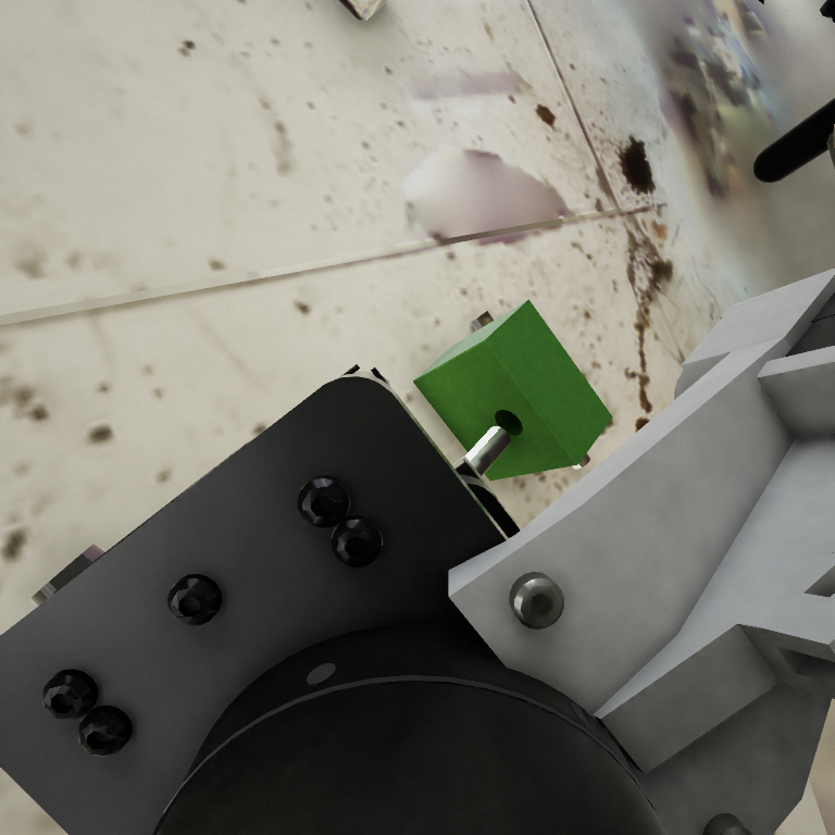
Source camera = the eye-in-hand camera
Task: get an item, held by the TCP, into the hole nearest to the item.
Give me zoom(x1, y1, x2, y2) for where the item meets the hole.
zoom(460, 390, 570, 500)
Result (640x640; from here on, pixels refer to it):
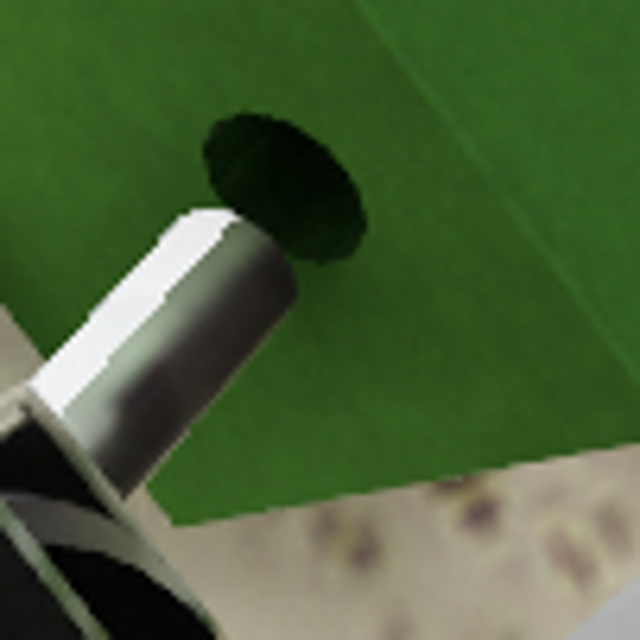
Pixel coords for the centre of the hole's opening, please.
(283, 188)
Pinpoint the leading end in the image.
(235, 267)
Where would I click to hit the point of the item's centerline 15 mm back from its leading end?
(109, 408)
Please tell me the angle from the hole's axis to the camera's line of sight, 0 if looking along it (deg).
53°
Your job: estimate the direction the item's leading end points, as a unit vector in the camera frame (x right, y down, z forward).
[0.60, -0.56, 0.57]
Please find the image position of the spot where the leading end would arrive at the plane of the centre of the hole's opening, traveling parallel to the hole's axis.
(247, 252)
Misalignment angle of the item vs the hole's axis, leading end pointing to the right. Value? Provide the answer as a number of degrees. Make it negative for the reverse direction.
0
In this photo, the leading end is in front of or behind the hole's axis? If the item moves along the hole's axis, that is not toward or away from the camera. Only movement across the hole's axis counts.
behind
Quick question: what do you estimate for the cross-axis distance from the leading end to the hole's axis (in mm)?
8 mm
